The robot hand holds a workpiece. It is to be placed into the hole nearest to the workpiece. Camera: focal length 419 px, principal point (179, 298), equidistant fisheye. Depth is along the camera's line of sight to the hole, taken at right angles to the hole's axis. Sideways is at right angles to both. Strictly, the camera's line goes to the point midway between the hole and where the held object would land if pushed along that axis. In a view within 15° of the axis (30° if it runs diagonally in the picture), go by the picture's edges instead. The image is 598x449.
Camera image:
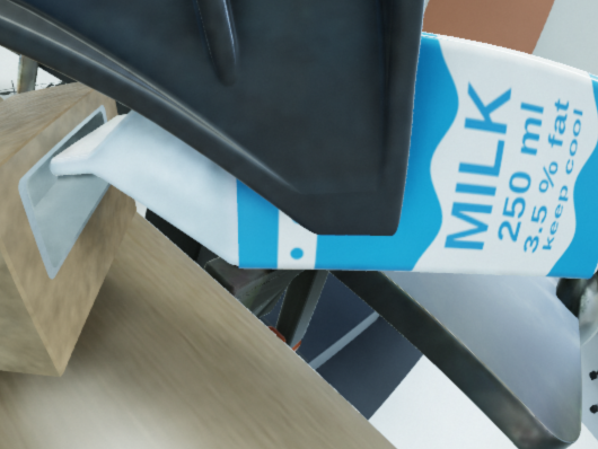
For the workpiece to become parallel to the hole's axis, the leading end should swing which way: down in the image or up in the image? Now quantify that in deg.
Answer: Down, 0.3°

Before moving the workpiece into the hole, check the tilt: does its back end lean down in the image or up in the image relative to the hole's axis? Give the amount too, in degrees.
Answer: Down, 0.3°

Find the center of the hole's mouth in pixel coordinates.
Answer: (79, 177)

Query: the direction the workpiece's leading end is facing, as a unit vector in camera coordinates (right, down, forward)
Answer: [-0.98, -0.01, 0.18]

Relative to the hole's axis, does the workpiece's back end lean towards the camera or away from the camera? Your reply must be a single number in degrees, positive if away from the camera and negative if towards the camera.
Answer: +1.1

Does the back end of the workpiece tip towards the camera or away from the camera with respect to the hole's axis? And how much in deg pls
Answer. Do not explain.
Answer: Away, 1.1°

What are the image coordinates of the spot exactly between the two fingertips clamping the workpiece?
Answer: (340, 191)

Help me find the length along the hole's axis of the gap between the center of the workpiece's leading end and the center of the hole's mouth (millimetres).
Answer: 1.6 mm

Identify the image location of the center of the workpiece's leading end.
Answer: (87, 139)

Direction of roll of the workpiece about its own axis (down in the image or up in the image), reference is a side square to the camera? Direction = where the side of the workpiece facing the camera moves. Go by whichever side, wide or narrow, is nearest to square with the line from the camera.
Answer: Down

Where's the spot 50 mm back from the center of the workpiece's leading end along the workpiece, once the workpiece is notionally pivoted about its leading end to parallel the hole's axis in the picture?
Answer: (343, 129)

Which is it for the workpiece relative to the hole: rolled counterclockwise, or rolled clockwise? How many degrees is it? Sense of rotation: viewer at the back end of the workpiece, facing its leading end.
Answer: Clockwise, 6.7°

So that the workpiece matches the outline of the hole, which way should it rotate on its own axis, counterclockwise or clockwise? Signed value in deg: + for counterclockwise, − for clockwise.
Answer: +6.7

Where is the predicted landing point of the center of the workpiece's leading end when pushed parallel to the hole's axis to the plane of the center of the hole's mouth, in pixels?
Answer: (80, 140)

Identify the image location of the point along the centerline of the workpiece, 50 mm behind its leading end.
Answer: (342, 131)

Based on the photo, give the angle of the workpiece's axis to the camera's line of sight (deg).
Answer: 67.9°

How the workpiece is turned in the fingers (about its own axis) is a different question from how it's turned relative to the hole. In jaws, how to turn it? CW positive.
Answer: -5.5°

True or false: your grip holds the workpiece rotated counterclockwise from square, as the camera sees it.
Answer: False
